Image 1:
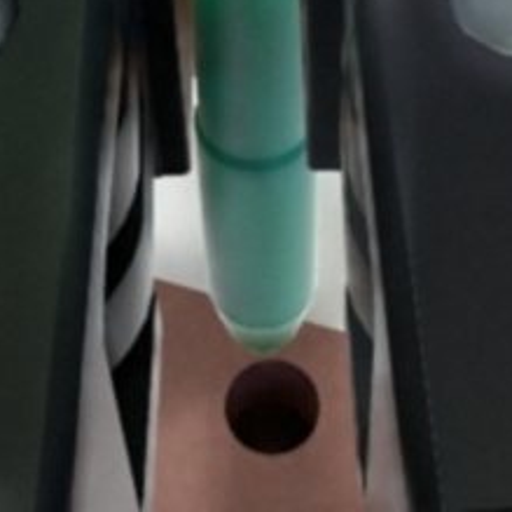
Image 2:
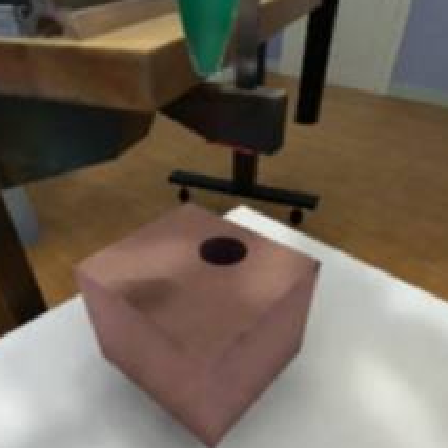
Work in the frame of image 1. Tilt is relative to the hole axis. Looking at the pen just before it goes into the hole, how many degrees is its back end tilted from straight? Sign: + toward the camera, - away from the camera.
-6°
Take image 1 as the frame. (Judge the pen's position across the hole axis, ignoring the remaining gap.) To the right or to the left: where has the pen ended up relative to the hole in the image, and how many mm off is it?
To the left, 1.2 mm
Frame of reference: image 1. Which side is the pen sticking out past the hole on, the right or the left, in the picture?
left
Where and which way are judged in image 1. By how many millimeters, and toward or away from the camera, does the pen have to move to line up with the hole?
3.9 mm away from the camera.
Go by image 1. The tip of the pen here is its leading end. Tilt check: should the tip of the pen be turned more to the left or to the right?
left
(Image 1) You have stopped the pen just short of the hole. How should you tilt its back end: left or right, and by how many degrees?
Right, 2°
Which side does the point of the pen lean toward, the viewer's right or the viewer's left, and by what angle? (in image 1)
The viewer's right, 2°
